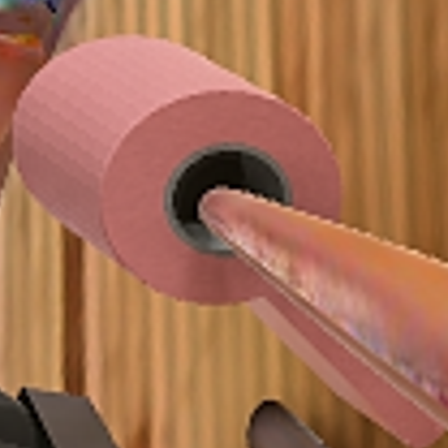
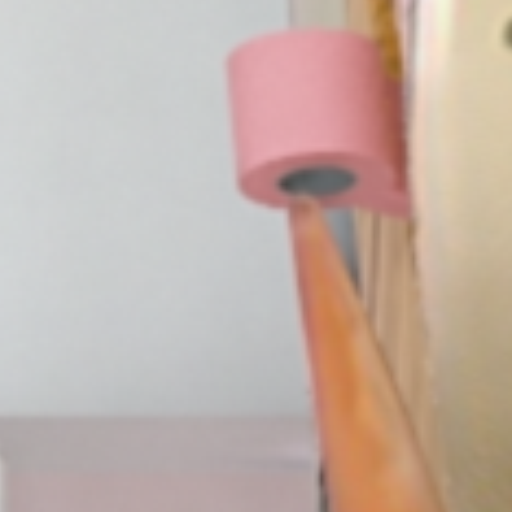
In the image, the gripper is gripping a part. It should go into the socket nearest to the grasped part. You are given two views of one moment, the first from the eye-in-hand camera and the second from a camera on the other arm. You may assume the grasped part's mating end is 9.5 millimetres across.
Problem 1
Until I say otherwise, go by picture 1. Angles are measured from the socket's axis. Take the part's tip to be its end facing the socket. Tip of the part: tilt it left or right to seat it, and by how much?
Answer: Right by 6°

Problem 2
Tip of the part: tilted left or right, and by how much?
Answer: Left by 6°

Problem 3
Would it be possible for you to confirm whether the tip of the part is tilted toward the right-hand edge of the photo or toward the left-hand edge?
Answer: It is tilted toward the left-hand edge.

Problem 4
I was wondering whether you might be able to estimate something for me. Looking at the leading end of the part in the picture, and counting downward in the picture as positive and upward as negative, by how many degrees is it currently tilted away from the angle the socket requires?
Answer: -7°

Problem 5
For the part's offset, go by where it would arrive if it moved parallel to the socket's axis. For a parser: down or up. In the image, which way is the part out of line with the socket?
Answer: up

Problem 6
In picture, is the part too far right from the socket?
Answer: No

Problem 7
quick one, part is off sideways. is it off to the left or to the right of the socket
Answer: to the left
